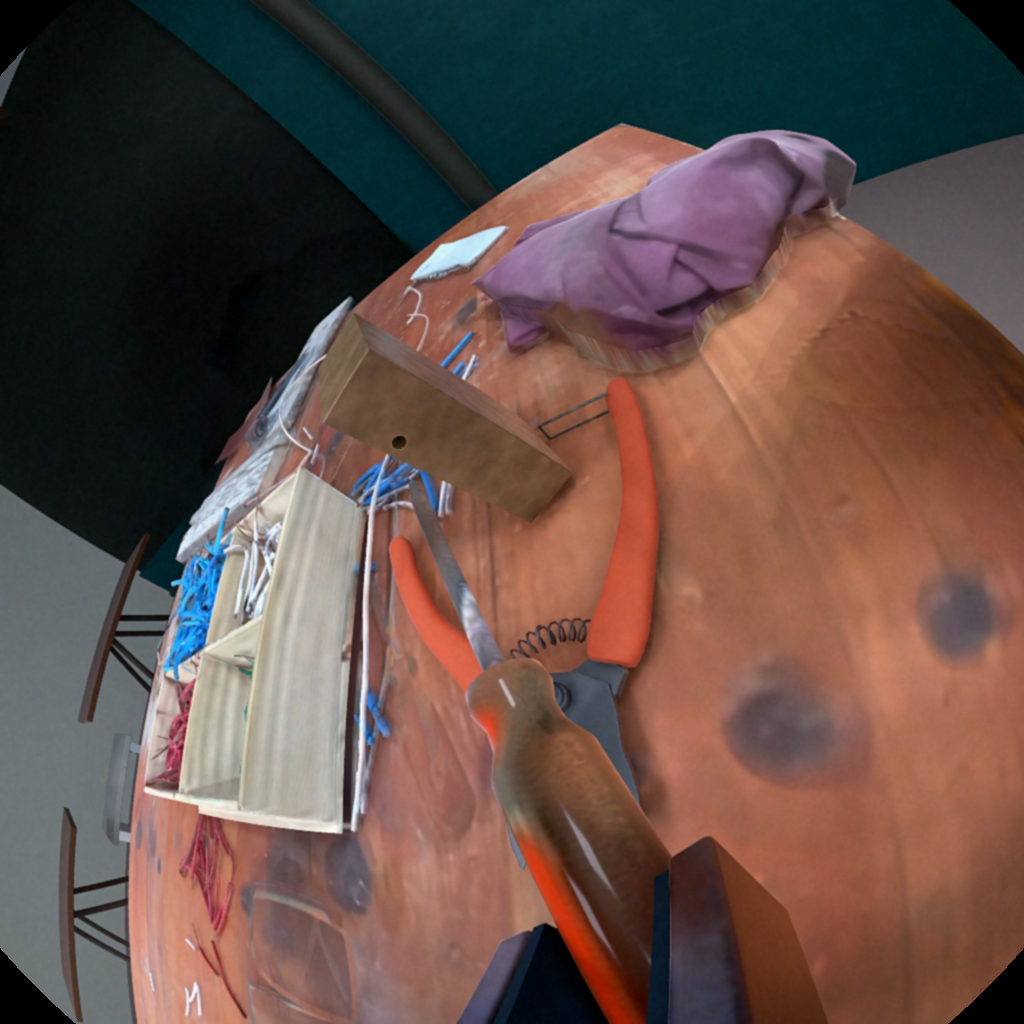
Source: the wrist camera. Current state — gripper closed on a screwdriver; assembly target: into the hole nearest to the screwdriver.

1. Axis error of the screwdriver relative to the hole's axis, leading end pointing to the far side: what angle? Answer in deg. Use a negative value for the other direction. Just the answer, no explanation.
1

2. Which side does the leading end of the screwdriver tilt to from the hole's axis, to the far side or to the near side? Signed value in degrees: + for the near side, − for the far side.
-1

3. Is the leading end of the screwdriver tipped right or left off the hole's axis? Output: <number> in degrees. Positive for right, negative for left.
-1

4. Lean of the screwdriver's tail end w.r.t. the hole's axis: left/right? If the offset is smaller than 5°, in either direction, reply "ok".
ok

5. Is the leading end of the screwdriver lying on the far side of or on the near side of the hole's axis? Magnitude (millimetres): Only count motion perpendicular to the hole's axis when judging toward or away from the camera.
near side, 5.1 mm

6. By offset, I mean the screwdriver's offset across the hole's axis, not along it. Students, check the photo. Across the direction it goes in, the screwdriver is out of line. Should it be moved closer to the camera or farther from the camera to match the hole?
Farther
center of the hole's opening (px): (399, 442)
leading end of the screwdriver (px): (412, 483)
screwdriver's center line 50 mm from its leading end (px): (471, 614)
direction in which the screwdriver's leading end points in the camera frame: [-0.39, -0.55, 0.74]
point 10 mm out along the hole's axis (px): (404, 455)
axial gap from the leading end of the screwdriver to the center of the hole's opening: 34.2 mm
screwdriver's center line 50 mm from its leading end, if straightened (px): (469, 617)
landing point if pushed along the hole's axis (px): (391, 431)
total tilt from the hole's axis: 1°
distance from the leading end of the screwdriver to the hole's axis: 5.2 mm
